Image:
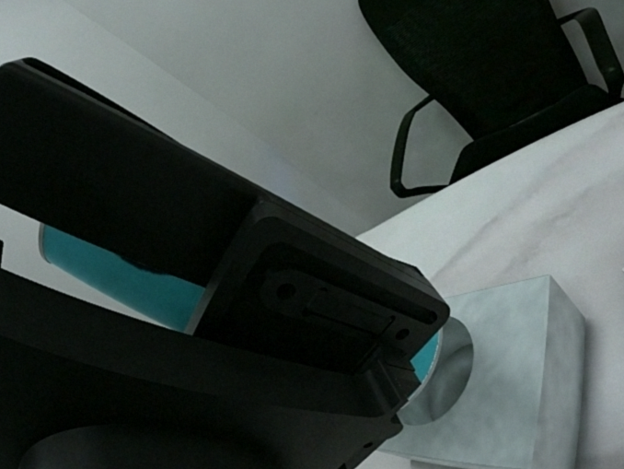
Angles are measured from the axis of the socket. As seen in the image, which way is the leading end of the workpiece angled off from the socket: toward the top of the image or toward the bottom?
top

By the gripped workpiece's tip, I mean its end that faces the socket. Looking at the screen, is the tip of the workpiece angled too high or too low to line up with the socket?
Too high

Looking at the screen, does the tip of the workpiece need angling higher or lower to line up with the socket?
Lower

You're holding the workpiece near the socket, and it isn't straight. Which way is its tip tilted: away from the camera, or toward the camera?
toward

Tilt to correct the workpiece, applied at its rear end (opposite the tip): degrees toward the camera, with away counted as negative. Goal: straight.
2°

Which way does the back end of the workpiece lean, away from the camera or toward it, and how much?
Away from the camera, 2 degrees.
